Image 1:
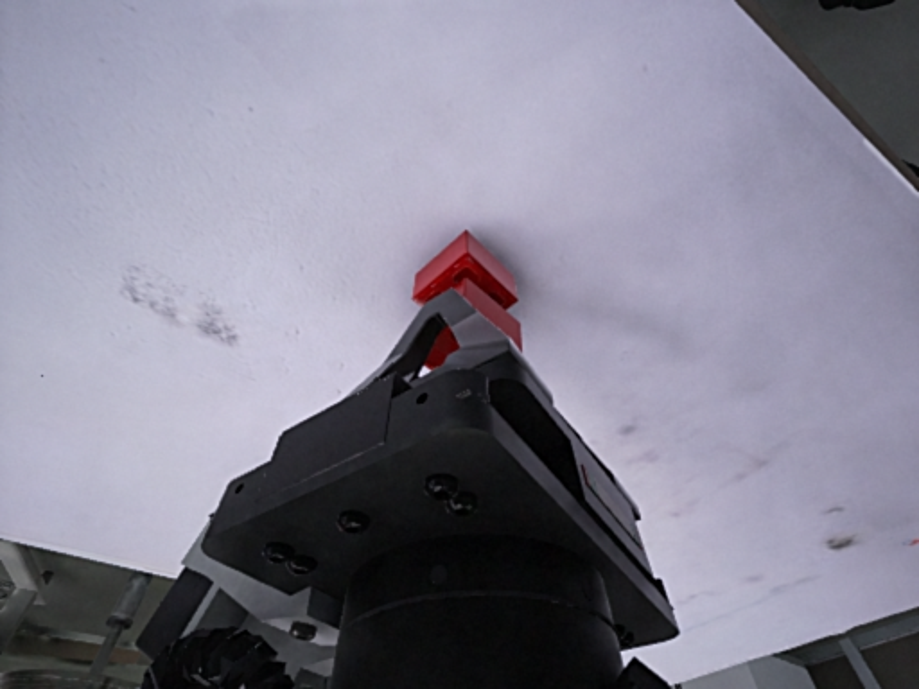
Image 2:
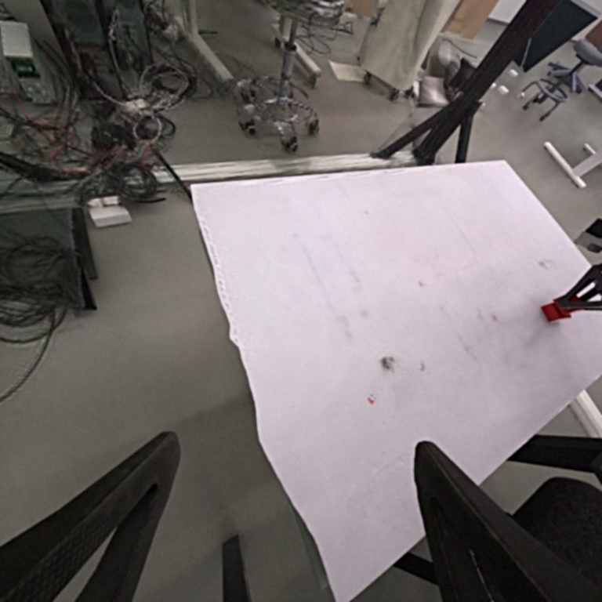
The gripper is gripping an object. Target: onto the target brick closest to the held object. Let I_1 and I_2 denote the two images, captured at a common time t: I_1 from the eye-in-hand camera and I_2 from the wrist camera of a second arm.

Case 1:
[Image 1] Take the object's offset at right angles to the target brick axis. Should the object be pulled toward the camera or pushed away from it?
pulled
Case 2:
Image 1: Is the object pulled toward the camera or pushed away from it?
pushed
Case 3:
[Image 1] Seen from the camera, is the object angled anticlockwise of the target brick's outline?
Yes
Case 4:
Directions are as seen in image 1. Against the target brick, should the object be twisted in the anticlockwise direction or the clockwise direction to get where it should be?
clockwise
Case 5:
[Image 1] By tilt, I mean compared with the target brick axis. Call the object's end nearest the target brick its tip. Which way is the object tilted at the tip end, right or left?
Right
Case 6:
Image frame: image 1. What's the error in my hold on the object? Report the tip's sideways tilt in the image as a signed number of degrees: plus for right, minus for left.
4°
